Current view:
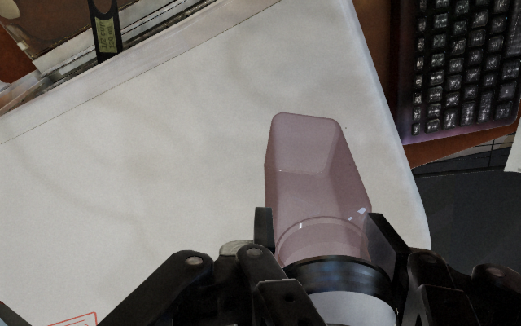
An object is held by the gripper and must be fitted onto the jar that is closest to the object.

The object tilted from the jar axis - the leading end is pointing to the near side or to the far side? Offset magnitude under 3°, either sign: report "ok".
Near side
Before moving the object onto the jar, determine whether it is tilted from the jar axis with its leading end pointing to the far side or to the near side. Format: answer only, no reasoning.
Near side
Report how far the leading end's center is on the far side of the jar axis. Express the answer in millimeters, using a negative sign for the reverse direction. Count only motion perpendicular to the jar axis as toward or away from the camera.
-7.8
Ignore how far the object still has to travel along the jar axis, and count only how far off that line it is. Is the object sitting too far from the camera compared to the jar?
No
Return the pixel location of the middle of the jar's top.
(326, 276)
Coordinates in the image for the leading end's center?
(328, 290)
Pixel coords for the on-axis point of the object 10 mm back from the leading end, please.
(331, 317)
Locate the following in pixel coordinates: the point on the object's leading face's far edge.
(332, 320)
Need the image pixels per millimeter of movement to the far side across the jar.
1.7
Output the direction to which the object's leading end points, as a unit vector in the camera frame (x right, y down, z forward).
[0.03, -0.67, 0.74]
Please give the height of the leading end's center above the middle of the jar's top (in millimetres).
13.2 mm
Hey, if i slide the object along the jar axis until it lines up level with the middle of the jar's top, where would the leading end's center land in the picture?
(324, 263)
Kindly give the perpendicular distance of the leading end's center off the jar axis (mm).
7.8 mm
